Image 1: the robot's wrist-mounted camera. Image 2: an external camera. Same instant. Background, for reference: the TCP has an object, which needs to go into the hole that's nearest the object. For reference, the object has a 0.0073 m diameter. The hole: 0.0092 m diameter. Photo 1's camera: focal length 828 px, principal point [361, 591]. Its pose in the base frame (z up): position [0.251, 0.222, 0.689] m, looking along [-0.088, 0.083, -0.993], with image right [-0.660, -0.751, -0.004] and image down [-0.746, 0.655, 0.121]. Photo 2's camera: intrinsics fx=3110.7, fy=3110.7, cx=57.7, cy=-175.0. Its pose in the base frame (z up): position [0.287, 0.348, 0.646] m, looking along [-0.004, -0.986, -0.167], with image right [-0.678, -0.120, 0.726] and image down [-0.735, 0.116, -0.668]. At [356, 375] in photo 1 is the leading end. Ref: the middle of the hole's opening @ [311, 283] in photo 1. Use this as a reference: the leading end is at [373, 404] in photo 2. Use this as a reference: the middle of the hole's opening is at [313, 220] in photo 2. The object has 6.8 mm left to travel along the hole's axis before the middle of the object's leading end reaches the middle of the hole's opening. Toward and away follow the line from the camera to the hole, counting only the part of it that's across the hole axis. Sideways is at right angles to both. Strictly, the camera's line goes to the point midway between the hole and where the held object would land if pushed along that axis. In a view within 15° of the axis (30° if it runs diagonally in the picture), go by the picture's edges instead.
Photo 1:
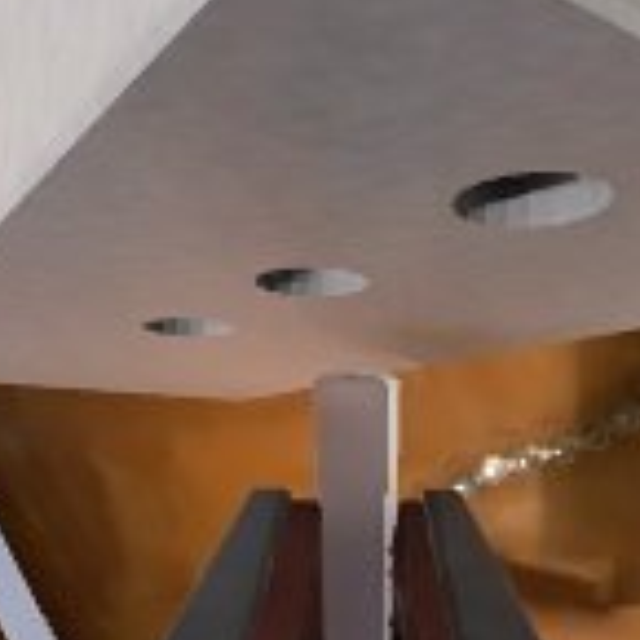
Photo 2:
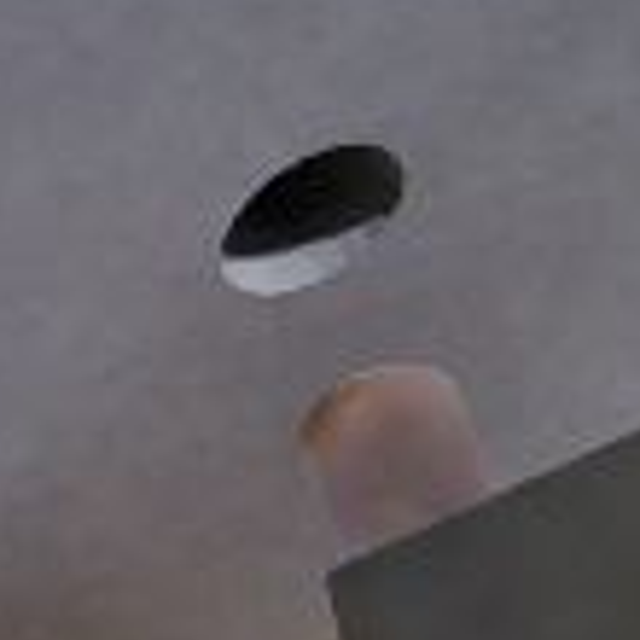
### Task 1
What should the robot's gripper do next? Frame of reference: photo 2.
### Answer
Swing the object's rear end 12° right and 3° toward the camera, pivoting on its leading end. Move the object 2.3 mm right and 4.2 mm toward the camera. Then push it straight in.
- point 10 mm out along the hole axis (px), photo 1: [312, 409]
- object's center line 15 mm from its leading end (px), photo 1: [356, 545]
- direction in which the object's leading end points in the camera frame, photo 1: [0.00, -0.95, -0.32]
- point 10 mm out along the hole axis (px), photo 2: [428, 390]
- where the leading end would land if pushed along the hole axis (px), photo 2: [298, 290]
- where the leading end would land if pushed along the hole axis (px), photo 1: [356, 292]
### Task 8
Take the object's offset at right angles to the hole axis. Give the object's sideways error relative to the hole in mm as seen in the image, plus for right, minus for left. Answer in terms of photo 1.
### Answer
+3.6 mm
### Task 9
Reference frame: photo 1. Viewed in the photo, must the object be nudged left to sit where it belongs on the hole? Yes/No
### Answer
Yes
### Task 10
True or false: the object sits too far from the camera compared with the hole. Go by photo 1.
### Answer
True
